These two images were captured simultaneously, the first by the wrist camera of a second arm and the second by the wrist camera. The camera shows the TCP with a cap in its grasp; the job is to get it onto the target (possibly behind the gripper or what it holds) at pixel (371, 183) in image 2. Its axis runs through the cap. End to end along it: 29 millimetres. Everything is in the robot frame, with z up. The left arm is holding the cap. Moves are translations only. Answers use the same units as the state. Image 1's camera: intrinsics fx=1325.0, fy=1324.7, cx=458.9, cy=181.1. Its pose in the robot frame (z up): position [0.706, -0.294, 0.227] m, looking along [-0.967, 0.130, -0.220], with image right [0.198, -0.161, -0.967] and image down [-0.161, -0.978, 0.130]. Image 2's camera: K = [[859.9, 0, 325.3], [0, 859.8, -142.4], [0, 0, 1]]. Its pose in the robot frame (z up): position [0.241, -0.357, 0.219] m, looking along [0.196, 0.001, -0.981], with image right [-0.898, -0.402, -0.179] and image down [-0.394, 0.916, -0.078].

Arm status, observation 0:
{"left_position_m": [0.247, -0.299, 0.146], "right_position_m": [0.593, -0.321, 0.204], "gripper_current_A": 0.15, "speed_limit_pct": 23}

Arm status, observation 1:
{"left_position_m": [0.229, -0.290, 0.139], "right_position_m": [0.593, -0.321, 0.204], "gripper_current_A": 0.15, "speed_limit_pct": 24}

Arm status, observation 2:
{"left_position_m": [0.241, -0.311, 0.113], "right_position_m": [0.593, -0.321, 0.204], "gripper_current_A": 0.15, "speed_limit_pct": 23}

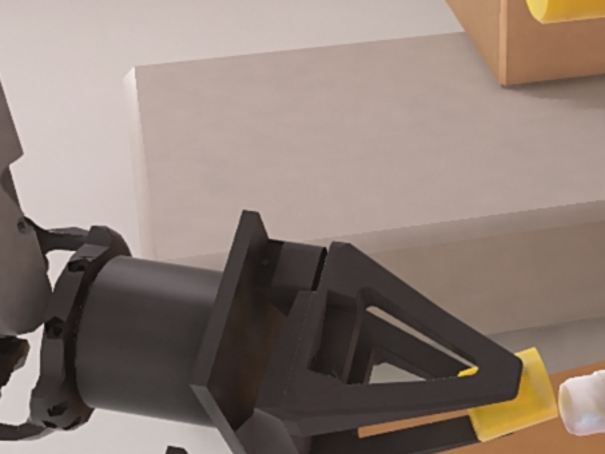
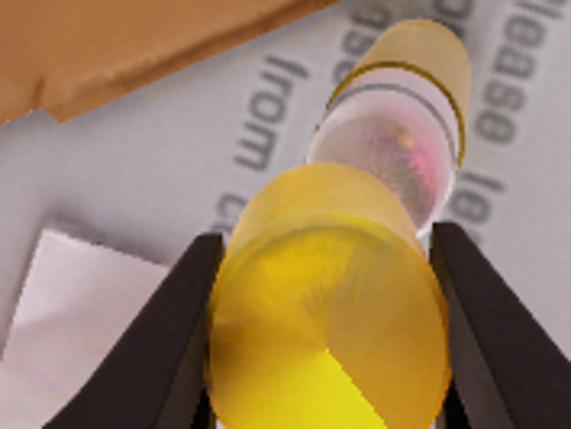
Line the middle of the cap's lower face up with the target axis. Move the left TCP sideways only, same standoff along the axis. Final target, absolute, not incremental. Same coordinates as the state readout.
[0.239, -0.322, 0.113]
